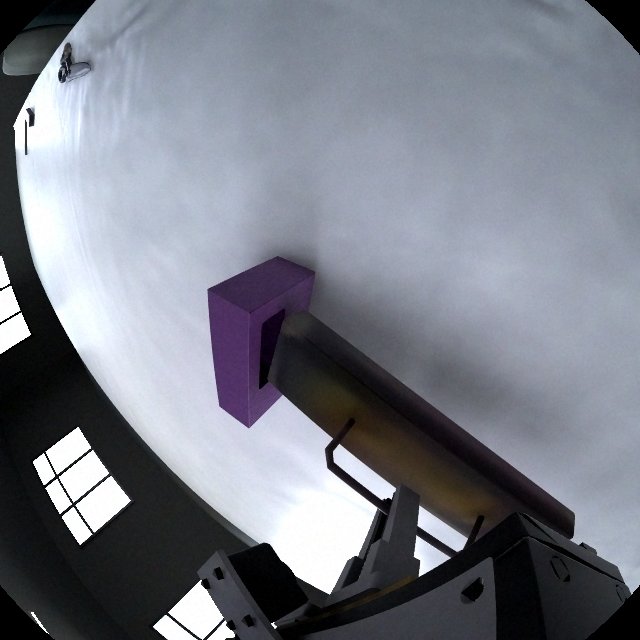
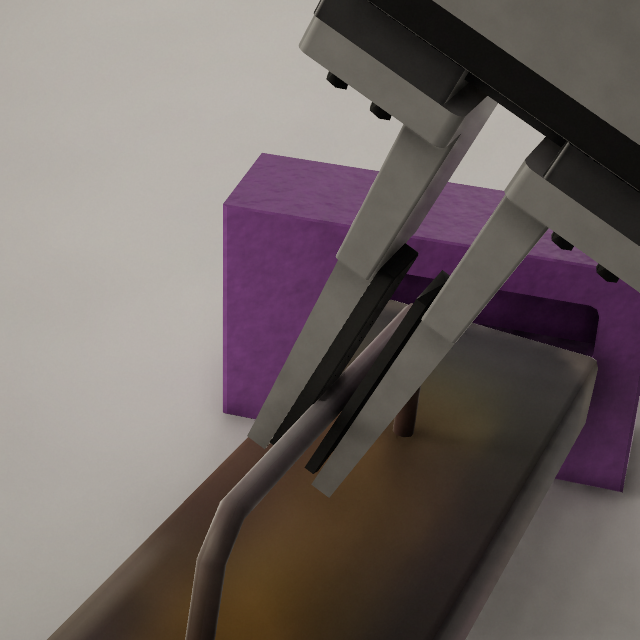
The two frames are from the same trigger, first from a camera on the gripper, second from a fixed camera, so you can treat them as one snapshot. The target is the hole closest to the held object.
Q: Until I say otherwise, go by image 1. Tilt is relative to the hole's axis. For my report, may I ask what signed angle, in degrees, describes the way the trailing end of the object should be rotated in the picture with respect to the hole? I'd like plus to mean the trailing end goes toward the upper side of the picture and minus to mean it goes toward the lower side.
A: +10°

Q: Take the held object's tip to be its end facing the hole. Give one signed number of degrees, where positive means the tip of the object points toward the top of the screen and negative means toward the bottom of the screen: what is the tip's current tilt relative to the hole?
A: 10

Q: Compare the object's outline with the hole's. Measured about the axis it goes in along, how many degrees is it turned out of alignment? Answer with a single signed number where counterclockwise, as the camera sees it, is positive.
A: -3 degrees

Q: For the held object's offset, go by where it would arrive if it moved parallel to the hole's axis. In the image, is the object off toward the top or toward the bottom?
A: Top

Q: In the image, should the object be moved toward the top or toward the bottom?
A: Bottom

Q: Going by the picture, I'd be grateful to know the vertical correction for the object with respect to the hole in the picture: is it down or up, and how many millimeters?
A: Down, 7.5 mm

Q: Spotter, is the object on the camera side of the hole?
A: No

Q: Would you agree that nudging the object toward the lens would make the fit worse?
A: No
